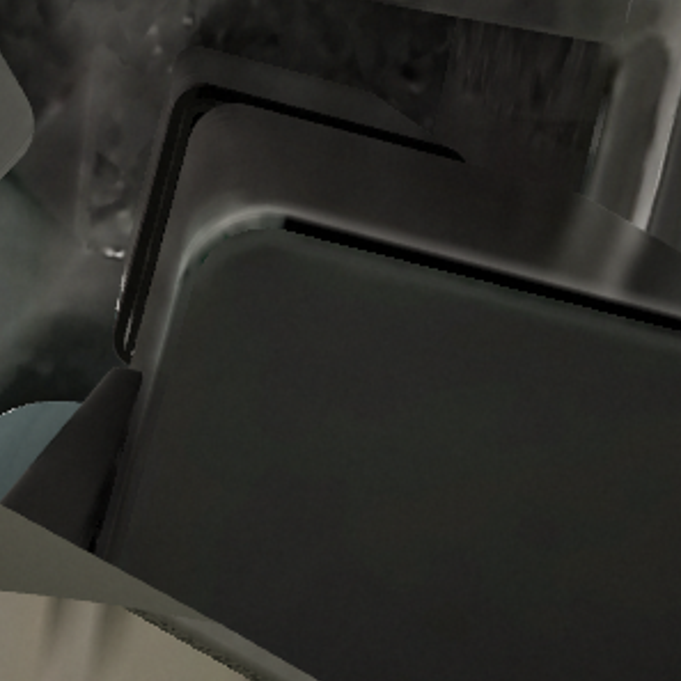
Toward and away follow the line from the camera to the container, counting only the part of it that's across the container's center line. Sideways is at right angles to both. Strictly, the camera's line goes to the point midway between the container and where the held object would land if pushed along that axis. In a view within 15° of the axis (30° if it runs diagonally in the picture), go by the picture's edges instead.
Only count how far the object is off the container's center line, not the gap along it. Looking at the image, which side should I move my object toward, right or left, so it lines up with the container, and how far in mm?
Left, 5 mm
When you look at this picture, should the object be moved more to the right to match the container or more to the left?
left
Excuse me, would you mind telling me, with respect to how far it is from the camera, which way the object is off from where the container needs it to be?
Too near the camera
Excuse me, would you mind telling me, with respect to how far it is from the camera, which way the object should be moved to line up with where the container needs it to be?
Farther from the camera
